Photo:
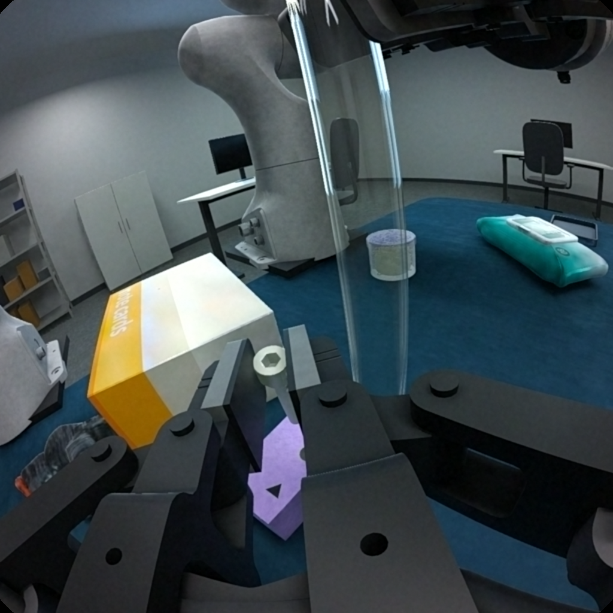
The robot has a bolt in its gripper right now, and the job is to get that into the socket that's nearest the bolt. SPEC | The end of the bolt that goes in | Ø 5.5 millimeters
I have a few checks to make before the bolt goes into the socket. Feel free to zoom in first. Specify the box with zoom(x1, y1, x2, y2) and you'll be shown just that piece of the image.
zoom(230, 370, 370, 510)
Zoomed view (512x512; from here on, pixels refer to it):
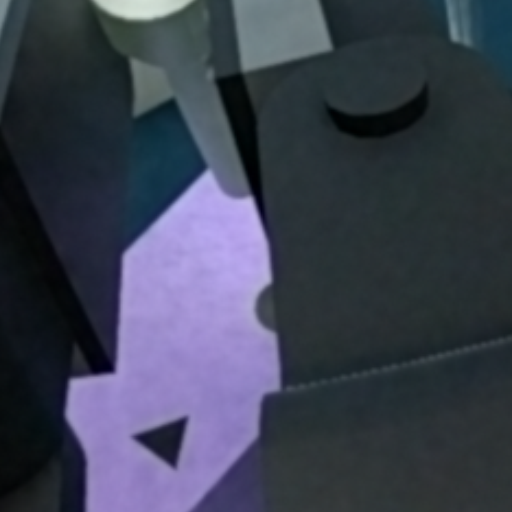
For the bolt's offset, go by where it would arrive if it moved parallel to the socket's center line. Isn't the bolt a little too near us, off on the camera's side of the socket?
Yes
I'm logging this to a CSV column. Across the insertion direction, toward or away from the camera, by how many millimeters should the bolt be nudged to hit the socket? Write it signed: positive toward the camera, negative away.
-2.1
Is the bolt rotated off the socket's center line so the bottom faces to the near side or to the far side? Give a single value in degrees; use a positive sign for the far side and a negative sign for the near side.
11.7
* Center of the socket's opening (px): (289, 304)
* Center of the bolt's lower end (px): (241, 179)
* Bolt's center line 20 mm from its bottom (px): (204, 93)
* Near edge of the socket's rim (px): (299, 332)
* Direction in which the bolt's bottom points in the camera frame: [0.16, 0.73, 0.66]
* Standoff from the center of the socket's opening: 32.3 mm
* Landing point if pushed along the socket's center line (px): (291, 316)
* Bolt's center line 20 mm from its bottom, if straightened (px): (200, 61)
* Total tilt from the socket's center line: 11.9°
